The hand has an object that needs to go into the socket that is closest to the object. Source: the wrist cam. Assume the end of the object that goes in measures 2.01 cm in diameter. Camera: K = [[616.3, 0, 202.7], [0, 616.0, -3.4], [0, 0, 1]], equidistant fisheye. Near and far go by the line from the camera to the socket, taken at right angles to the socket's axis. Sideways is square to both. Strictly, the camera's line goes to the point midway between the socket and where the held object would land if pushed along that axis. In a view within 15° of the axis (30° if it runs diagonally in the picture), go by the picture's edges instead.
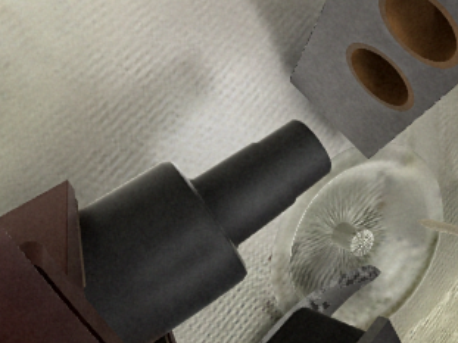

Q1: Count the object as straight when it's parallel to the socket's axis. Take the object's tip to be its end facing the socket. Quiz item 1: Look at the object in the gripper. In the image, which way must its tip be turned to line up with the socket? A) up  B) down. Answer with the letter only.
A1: A
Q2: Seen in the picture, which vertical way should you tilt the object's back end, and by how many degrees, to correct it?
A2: Down, 7.8°
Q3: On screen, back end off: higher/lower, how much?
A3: Higher, 7.8°
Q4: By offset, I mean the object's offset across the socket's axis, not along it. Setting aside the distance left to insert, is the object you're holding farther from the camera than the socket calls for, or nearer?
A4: Nearer
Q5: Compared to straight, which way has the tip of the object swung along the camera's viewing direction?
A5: Toward the camera
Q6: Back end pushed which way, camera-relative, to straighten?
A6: Toward the camera.
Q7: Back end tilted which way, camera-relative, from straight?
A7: Away from the camera.
